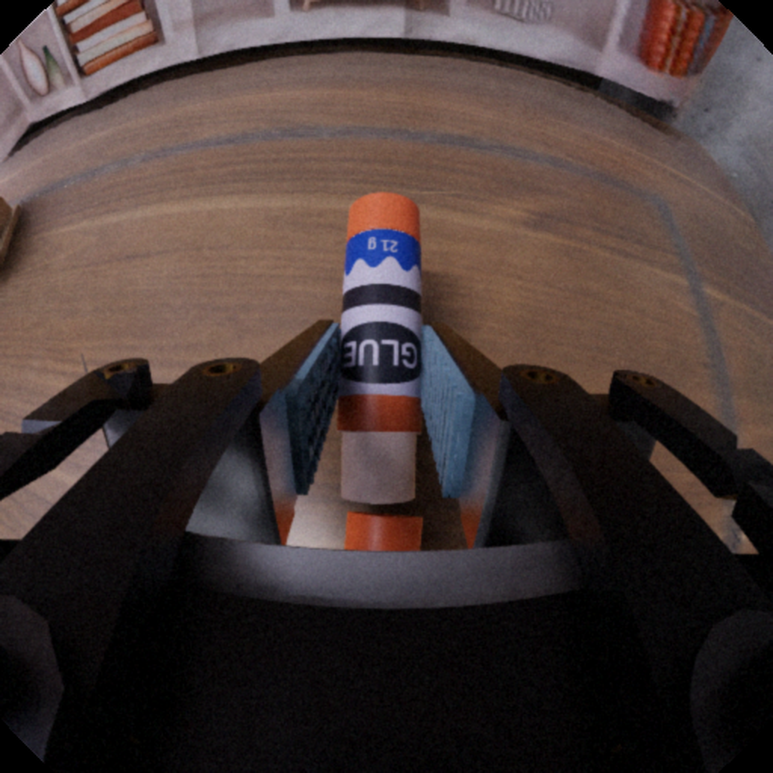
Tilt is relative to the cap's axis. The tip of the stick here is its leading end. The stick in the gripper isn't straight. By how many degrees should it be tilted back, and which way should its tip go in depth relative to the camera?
11.5°, tip toward the camera

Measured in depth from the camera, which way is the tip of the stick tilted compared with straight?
Away from the camera

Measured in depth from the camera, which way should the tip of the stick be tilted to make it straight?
Toward the camera

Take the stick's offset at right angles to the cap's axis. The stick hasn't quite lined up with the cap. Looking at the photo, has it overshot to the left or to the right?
It has overshot to the left.

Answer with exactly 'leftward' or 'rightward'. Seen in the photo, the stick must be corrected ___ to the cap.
rightward

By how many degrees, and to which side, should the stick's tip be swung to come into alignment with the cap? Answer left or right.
4.0 degrees, left

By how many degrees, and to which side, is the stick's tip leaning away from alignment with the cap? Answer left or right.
4.0 degrees, right
